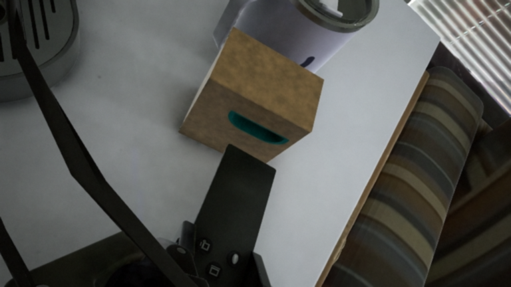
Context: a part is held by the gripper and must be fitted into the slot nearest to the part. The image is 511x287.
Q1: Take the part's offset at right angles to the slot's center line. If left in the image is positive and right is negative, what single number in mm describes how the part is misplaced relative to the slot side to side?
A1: -2.1 mm

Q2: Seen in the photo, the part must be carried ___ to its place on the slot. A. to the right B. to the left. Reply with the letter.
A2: B

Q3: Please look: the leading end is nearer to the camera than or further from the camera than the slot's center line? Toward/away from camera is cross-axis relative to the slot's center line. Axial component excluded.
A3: further

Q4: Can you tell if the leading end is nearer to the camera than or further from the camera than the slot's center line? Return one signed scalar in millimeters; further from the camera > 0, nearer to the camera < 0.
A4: 11.1

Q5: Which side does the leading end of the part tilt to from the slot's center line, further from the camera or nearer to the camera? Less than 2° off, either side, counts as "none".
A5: further

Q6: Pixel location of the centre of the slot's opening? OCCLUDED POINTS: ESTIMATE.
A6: x=256, y=130

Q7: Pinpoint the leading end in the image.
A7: x=249, y=160

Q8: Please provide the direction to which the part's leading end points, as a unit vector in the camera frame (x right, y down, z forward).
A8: [0.27, -0.73, 0.63]

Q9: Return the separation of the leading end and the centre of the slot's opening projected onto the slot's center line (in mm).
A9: 18.0 mm

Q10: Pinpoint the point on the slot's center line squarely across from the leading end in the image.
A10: x=248, y=152

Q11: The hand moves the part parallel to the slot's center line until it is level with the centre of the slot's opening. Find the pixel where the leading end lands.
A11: x=256, y=139
